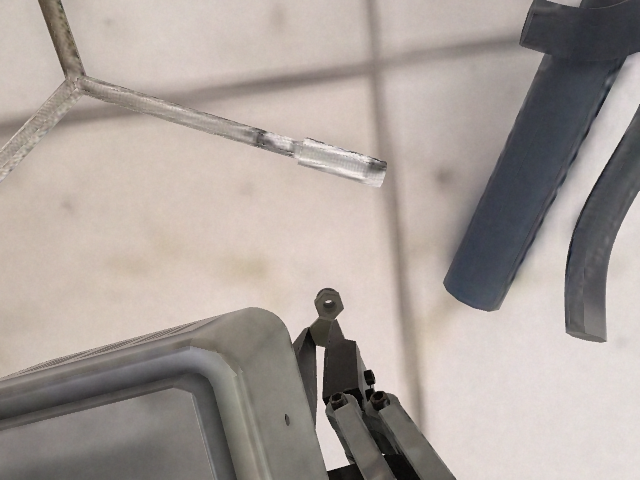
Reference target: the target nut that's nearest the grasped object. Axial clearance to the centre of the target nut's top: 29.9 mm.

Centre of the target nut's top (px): [329, 306]
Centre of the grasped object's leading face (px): [325, 330]
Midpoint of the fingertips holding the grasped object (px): [323, 326]
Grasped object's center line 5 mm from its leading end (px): [324, 334]
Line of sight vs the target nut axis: 22°
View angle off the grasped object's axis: 23°
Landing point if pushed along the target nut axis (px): [322, 306]
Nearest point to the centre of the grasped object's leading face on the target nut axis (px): [332, 330]
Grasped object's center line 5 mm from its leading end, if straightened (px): [325, 334]
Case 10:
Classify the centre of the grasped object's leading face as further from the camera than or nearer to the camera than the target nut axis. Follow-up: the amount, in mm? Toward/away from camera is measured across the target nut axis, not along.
Nearer, 1 mm
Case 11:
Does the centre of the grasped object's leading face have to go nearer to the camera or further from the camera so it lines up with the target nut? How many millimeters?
Further, 1 mm
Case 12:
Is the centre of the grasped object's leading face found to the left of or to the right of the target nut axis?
Left
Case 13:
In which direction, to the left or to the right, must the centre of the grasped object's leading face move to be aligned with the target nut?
Right
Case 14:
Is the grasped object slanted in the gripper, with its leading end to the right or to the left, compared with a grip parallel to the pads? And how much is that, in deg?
0°
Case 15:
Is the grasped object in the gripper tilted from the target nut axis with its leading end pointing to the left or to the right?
Right
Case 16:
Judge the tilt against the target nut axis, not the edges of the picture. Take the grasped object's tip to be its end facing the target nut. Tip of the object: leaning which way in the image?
Right
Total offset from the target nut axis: 4 mm
